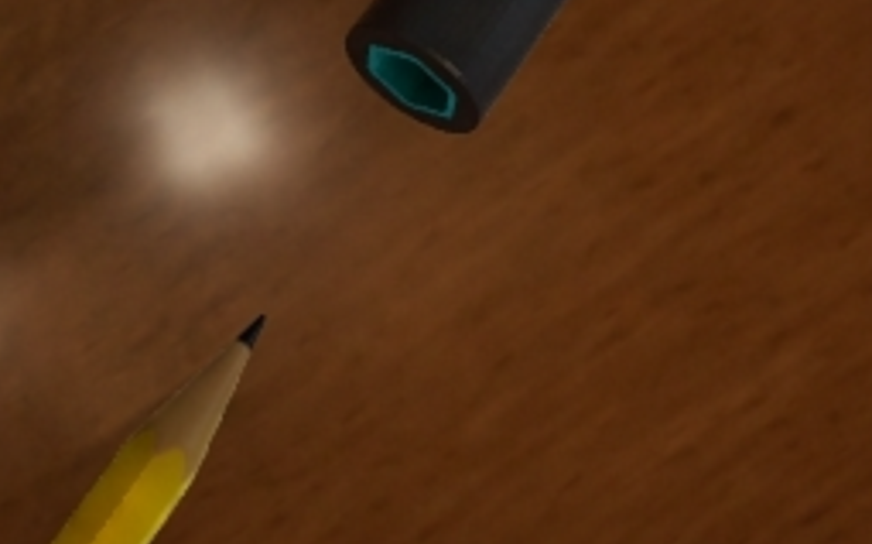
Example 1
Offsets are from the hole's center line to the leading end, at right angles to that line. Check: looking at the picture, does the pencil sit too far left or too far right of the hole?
Too far right
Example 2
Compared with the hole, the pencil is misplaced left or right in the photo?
Right
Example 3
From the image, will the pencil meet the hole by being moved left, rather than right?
Yes
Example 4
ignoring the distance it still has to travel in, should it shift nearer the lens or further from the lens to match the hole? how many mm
nearer the lens, 5 mm
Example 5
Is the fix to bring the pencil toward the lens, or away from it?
Toward the lens, 5 mm.
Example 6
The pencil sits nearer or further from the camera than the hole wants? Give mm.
Further, 5 mm.
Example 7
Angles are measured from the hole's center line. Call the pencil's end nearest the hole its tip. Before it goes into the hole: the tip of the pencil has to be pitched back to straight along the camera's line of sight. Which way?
Toward the lens
